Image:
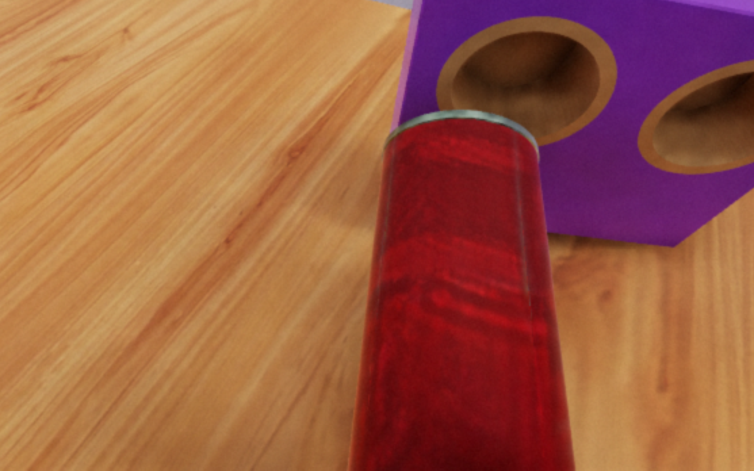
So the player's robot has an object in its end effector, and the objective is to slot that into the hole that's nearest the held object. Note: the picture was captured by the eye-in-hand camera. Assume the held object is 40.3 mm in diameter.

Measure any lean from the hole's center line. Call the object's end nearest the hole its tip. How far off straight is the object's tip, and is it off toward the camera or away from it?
6°, toward the camera

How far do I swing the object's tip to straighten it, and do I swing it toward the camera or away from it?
6°, away from the camera

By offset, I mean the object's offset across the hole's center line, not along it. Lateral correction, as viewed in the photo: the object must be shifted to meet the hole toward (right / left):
Right

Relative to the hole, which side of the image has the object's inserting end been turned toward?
Right

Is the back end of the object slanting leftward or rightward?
It slants leftward.
